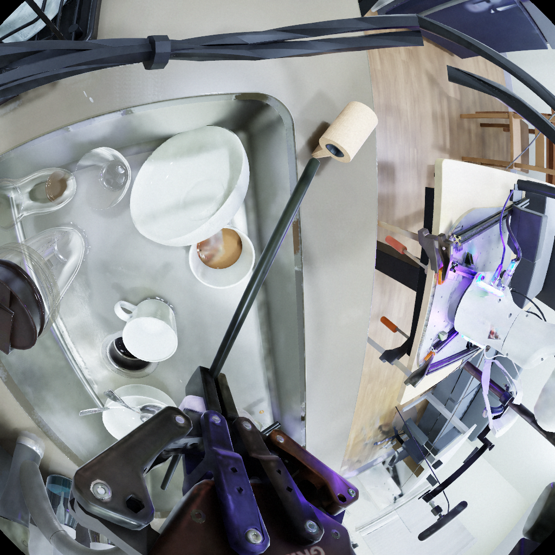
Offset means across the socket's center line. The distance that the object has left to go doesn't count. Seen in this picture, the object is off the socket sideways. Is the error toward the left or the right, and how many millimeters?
Toward the left, 7.0 mm
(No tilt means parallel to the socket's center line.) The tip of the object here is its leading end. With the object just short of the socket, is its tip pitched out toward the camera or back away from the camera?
Back away from the camera
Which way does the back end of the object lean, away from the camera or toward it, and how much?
Toward the camera, 20 degrees.
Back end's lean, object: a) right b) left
a
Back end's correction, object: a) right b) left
b
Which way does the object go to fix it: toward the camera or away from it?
Away from the camera, 5.4 mm.
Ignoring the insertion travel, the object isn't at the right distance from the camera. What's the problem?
It's too close to the camera.
